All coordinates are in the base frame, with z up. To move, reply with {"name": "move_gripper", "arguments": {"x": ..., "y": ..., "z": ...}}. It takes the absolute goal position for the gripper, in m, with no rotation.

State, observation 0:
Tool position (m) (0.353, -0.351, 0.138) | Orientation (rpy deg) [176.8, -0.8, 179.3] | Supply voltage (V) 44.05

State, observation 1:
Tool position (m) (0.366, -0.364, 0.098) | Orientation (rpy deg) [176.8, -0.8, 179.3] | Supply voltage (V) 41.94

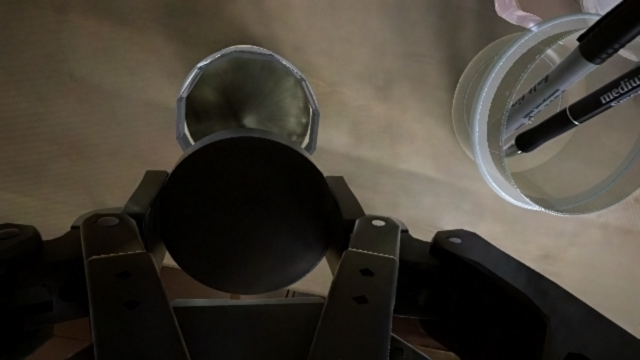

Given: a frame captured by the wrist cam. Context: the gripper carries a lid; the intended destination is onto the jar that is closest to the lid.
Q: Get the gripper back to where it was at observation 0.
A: {"name": "move_gripper", "arguments": {"x": 0.353, "y": -0.351, "z": 0.138}}
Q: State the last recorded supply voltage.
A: 41.94 V
